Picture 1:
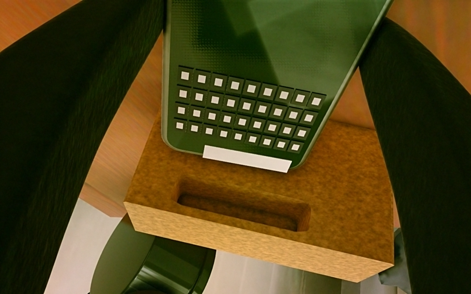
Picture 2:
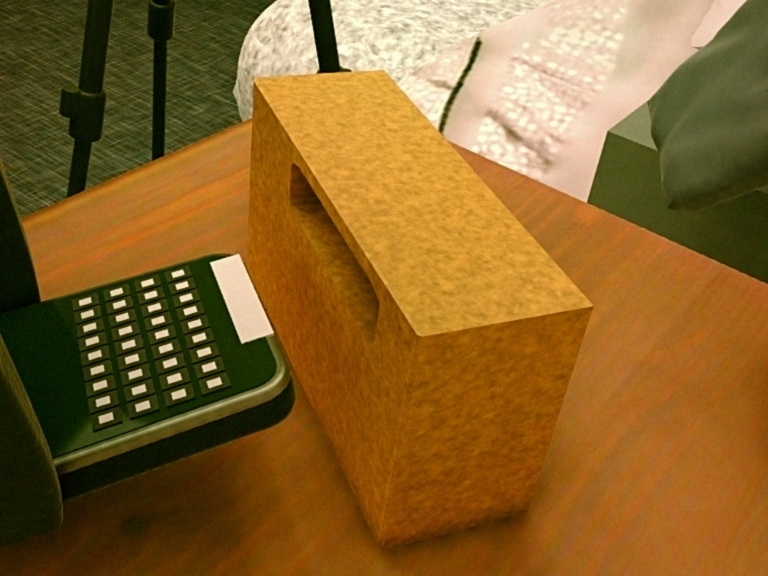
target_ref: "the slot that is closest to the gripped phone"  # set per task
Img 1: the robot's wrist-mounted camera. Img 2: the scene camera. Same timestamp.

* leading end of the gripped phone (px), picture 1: [233, 153]
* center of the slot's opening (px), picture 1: [241, 202]
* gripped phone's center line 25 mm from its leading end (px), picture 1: [244, 106]
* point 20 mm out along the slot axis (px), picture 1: [248, 182]
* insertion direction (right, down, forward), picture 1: [-0.10, 0.49, 0.86]
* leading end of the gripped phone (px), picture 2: [269, 321]
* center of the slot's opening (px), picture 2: [329, 246]
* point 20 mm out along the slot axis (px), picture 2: [244, 257]
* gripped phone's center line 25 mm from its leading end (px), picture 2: [160, 358]
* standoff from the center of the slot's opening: 16 mm
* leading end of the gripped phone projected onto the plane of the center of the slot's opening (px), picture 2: [336, 310]
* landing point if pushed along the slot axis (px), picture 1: [229, 171]
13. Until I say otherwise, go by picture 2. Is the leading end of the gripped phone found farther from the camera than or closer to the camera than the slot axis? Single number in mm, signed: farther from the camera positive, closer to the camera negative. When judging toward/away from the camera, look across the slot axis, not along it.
+2
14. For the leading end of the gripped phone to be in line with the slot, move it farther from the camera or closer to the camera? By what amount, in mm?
2 mm closer
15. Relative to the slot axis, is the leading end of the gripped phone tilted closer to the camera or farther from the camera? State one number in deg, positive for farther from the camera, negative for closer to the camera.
-9
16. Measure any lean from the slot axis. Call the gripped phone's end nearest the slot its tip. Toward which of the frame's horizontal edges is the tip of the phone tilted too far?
Toward the top edge
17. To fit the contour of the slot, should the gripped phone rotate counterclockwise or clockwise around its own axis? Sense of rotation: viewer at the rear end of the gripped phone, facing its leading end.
clockwise
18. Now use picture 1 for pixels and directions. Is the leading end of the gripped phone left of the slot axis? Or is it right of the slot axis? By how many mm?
8 mm left
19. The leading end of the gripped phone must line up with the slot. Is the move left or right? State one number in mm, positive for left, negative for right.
-8
